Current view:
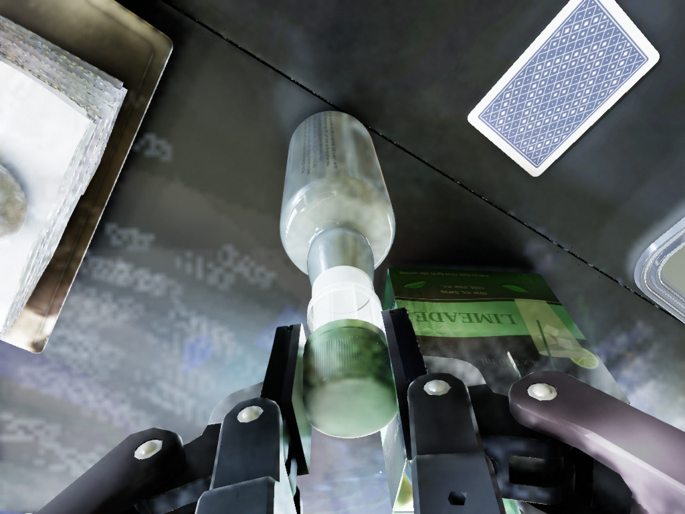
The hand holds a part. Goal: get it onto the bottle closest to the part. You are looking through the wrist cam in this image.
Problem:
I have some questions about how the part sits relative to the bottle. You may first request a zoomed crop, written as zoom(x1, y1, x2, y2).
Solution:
zoom(240, 250, 430, 440)
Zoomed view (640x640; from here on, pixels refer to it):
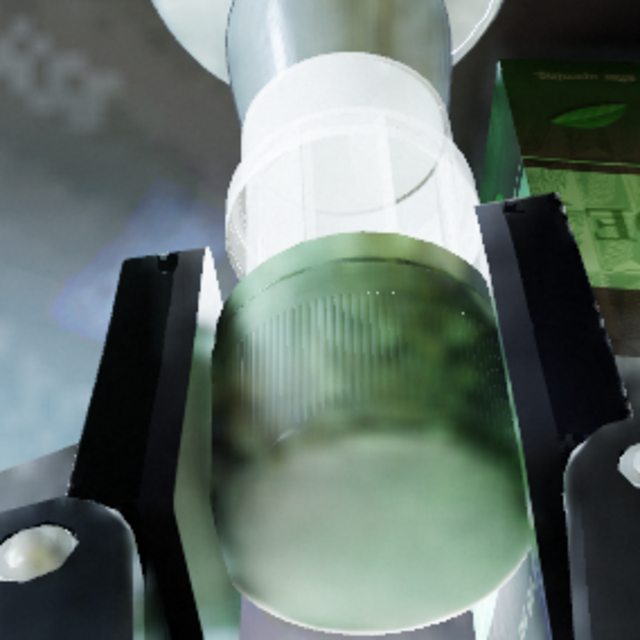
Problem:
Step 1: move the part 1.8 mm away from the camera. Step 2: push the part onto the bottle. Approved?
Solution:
Yes. It's already straight, so go ahead.
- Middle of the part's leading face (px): (360,342)
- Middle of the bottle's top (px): (361,315)
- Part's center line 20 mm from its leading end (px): (374,535)
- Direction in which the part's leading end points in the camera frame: [-0.04, -0.54, 0.84]
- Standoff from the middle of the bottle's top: 5.0 mm
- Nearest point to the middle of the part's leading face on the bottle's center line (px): (364,356)
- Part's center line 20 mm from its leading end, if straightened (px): (376,537)
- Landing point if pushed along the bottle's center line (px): (357,300)
